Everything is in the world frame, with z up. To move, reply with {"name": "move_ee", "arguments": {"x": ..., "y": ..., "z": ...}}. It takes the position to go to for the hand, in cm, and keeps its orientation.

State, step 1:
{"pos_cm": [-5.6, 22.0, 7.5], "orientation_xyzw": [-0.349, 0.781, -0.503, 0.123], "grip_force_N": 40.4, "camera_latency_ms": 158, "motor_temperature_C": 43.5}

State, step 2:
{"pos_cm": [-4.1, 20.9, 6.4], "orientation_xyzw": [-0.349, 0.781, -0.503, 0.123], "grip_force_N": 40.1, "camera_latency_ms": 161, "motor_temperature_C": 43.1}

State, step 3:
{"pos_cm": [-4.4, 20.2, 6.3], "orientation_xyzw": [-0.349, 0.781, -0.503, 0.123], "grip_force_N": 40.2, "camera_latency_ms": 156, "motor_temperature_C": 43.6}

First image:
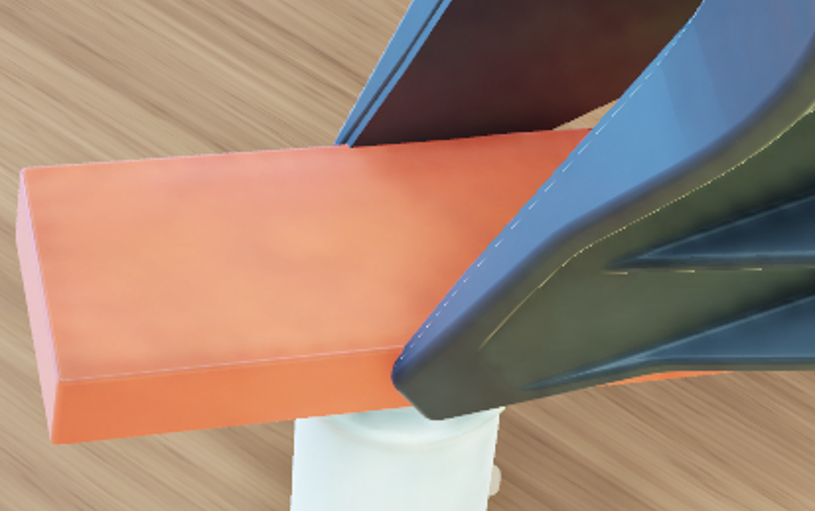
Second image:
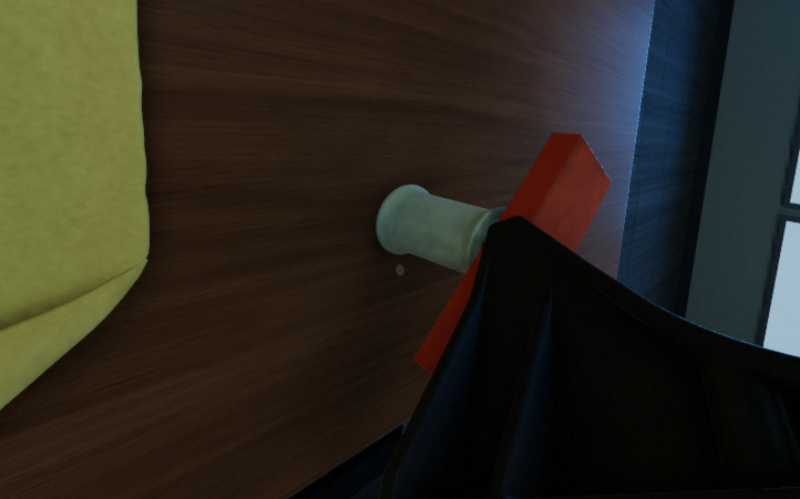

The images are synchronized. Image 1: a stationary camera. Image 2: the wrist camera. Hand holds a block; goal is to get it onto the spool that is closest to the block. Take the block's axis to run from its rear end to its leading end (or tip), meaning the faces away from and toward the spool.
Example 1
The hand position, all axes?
[-4.4, 20.2, 6.3]

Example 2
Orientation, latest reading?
[-0.349, 0.781, -0.503, 0.123]

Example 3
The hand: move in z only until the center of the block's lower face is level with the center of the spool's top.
{"name": "move_ee", "arguments": {"x": -4.4, "y": 20.2, "z": 5.6}}

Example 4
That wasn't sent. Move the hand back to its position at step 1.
{"name": "move_ee", "arguments": {"x": -5.6, "y": 22.0, "z": 7.5}}
